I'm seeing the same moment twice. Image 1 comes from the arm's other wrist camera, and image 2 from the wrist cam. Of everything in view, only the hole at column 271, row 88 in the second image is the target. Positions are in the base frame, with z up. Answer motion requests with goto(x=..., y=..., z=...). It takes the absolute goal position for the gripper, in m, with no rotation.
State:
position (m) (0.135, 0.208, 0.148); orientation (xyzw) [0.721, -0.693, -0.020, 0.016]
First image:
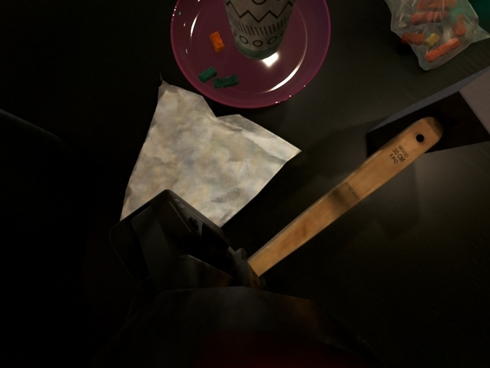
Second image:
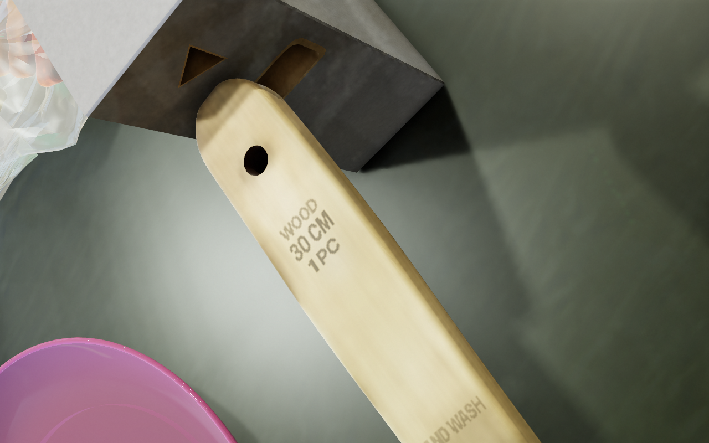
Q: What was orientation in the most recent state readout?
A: [0.721, -0.693, -0.020, 0.016]
